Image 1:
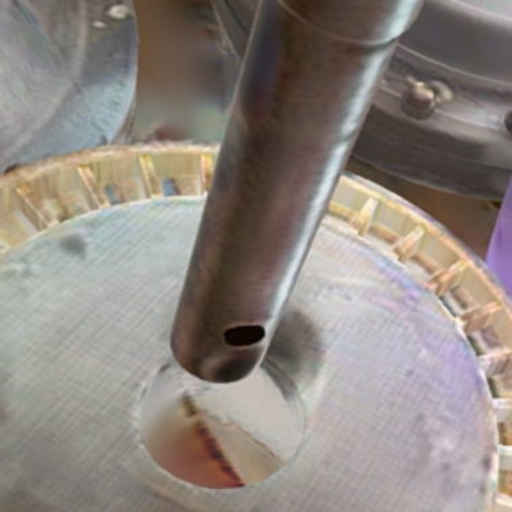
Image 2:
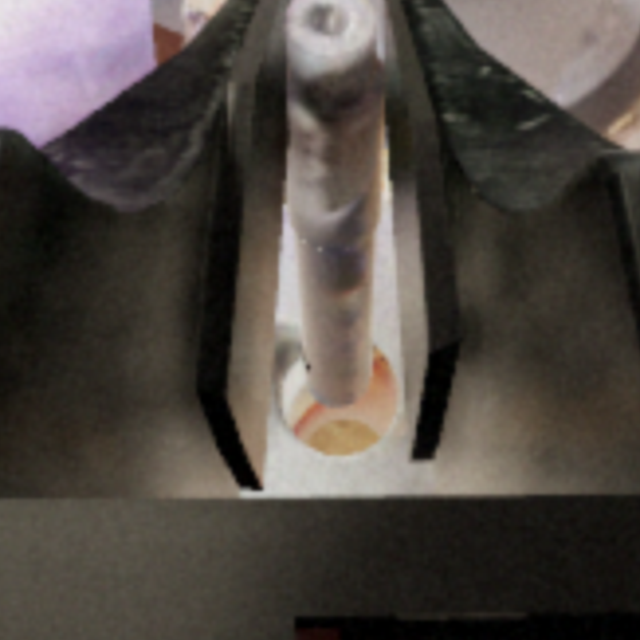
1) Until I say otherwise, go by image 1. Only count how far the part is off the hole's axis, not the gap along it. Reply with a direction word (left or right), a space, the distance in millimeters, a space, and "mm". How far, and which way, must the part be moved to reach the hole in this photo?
right 2 mm
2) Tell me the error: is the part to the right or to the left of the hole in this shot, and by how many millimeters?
To the left, 2 millimeters
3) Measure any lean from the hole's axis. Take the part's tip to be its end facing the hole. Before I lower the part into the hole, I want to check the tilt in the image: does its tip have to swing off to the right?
Yes
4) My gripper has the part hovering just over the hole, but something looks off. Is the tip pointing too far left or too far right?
Too far left.
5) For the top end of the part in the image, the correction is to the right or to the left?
left
